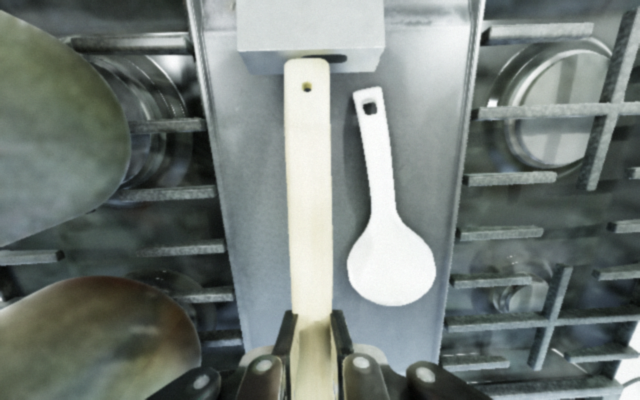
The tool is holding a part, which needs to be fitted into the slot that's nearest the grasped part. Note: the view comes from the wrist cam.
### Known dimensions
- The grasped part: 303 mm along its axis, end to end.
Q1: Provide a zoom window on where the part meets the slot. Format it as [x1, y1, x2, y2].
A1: [210, 10, 420, 220]
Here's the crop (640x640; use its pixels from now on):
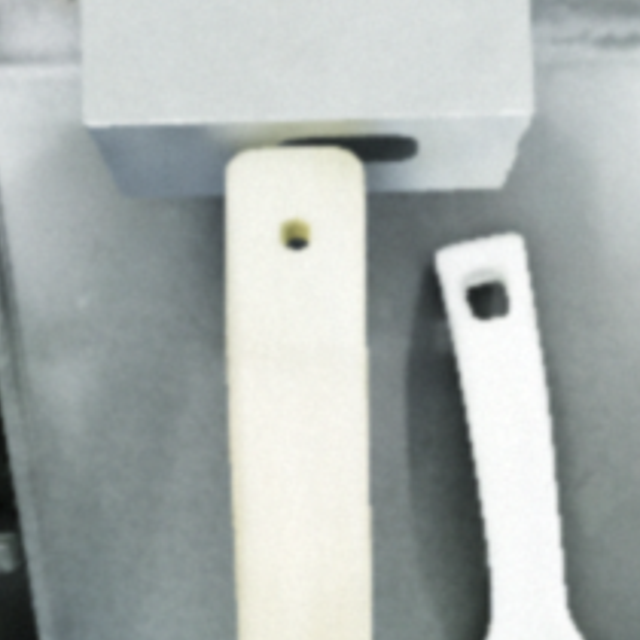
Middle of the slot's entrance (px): [347, 149]
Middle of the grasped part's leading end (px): [294, 158]
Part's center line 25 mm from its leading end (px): [298, 280]
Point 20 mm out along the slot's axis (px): [351, 251]
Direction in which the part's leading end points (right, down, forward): [-0.04, -0.99, 0.12]
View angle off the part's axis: 50°
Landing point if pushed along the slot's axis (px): [293, 148]
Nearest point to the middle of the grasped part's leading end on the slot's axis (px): [347, 159]

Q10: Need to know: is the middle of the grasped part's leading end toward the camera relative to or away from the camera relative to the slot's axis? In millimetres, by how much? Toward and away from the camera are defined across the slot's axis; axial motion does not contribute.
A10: 1 mm toward

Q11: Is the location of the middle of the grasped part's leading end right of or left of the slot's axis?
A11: Left

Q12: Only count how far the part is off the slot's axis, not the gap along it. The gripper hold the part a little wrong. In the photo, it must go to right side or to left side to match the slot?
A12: Right side

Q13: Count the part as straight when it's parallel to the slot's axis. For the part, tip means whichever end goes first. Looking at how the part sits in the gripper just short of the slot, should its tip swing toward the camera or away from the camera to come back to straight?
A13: Its tip should swing 5° toward the camera.

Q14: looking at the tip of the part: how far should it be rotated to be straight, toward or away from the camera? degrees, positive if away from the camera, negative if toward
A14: -5°
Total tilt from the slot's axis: 5°
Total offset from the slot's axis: 10 mm
